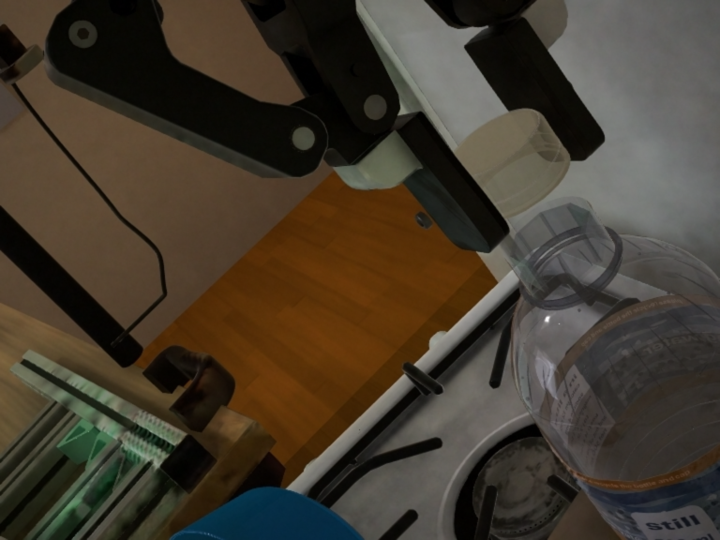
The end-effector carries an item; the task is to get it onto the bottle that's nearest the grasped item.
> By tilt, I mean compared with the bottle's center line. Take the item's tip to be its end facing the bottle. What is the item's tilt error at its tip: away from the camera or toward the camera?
The tip is off by 2° toward the camera.
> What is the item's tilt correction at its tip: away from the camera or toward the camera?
The tip needs 2° away from the camera.
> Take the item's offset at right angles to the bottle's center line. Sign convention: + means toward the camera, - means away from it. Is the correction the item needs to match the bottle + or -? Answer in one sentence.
The correction is +.
